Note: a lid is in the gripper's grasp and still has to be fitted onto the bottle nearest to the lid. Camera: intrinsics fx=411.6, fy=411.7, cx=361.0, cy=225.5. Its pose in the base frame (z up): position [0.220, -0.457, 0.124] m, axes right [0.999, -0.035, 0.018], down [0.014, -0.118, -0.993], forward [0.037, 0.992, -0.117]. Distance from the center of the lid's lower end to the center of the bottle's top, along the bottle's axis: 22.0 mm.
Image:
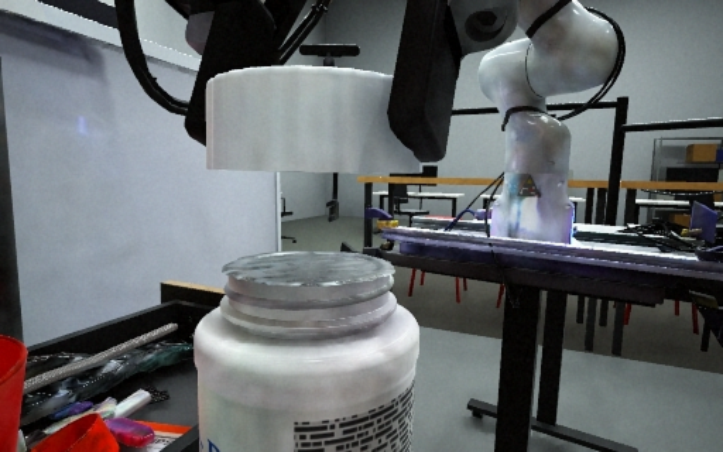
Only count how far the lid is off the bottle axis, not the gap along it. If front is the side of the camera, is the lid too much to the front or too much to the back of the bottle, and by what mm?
Too much to the back, 5 mm.
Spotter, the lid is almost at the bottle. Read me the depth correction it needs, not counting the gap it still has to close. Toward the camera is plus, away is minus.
+5 mm
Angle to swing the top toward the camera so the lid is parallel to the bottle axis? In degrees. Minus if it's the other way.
-1
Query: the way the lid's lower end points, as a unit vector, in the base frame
[0.00, 0.03, -1.00]
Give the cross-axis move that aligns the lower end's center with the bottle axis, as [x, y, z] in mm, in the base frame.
[-1.0, -5.0, 0.0]
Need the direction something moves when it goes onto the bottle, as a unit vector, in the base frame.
[0.00, 0.00, -1.00]
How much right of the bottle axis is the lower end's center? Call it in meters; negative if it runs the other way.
0.001
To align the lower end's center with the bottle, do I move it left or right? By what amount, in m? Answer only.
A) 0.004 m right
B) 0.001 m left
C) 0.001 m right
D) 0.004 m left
B
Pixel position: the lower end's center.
(317, 170)
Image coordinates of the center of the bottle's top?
(311, 262)
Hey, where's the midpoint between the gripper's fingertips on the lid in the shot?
(304, 159)
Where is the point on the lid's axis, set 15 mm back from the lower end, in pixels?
(317, 108)
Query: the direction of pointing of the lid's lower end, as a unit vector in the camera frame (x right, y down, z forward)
[-0.02, 0.99, 0.14]
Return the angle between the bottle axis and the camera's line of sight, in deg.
78°
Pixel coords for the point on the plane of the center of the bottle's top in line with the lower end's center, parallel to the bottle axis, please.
(316, 258)
